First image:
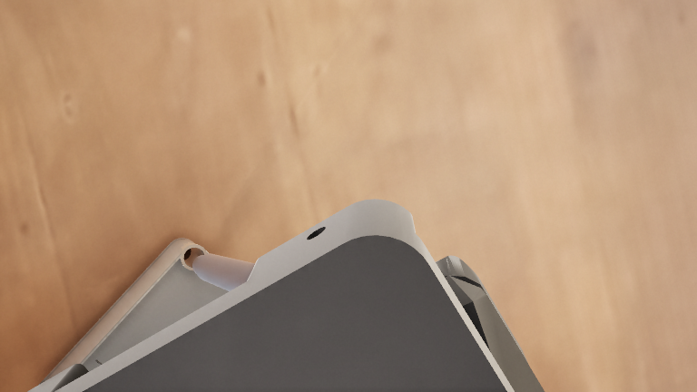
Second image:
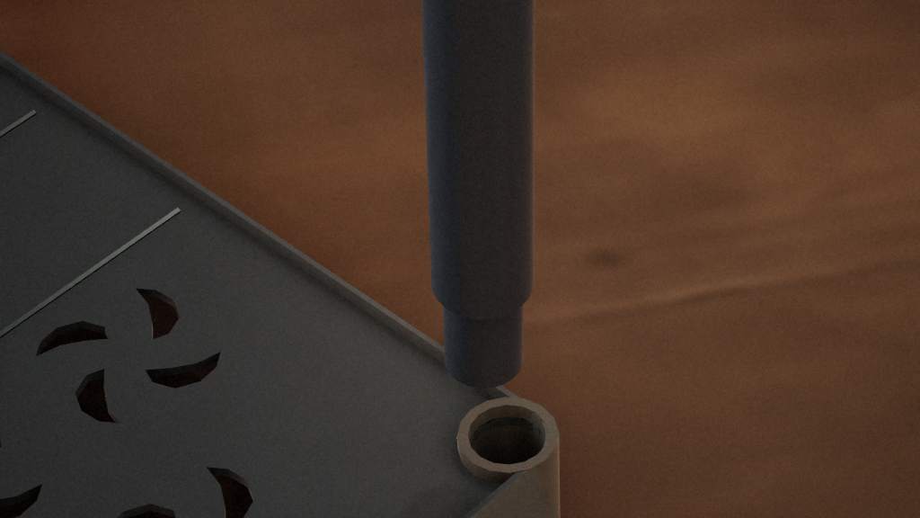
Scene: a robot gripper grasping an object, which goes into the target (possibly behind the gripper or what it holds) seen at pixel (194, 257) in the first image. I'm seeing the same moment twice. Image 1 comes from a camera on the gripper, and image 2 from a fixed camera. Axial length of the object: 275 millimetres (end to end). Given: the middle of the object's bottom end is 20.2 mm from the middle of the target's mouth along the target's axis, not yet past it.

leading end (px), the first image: (202, 265)
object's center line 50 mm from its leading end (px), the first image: (222, 271)
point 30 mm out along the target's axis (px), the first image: (202, 261)
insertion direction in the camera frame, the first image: [-0.38, 0.02, 0.92]
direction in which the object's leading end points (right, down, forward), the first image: [-0.41, 0.03, 0.91]
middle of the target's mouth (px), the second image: (508, 434)
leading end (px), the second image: (483, 358)
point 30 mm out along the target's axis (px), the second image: (503, 305)
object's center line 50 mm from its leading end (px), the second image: (480, 131)
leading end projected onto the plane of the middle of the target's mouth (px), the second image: (487, 443)
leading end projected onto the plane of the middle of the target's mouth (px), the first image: (197, 262)
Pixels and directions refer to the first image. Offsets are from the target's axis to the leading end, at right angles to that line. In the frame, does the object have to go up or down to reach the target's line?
It has to go up in the frame.
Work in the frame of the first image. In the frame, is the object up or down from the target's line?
It's down from the line in the frame.
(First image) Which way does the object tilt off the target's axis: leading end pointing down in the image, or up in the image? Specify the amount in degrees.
down, 1°
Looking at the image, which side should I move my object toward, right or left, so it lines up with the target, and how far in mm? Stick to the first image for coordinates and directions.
Left, 2.0 mm
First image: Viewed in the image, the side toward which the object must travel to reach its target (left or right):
Left
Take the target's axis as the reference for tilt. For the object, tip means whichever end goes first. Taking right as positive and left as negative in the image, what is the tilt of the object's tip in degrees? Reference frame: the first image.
-2°
